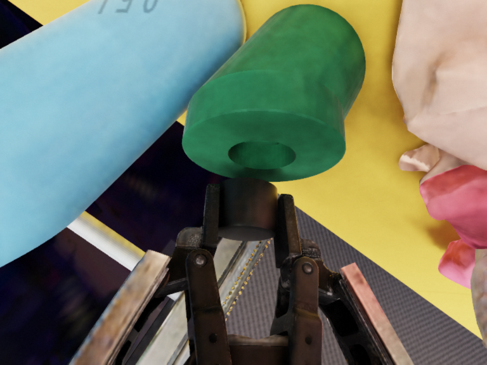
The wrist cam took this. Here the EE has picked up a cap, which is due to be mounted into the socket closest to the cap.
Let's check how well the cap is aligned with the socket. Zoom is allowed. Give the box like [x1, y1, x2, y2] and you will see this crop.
[170, 80, 350, 260]
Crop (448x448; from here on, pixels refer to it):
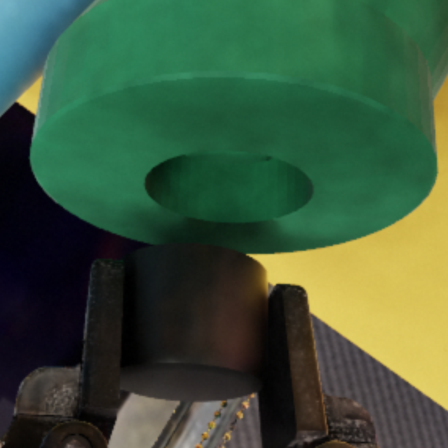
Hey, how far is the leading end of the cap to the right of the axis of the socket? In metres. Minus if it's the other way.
-0.008
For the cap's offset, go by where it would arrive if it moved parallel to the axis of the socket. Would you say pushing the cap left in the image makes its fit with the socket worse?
Yes
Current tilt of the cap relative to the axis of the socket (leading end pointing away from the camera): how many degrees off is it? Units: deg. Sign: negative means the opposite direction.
+5
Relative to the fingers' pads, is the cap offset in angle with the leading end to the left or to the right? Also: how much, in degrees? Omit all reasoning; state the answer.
0°
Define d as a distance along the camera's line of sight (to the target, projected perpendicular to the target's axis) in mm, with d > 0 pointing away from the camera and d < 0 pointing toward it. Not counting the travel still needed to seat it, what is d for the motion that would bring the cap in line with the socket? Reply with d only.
-17
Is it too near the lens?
No
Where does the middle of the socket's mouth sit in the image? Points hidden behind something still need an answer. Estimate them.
(228, 191)
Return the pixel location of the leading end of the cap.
(190, 275)
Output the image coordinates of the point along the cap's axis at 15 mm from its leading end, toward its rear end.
(188, 334)
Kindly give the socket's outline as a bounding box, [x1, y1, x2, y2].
[144, 150, 313, 222]
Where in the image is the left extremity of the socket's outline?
(144, 186)
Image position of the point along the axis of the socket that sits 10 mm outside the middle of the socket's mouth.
(226, 231)
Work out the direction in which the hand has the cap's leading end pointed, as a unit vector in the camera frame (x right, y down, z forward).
[0.05, -0.91, 0.41]
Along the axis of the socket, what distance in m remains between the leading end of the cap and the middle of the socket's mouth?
0.016 m
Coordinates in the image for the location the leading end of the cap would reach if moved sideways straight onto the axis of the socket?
(224, 255)
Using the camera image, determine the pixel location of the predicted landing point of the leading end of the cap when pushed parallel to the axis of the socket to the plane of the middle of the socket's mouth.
(194, 217)
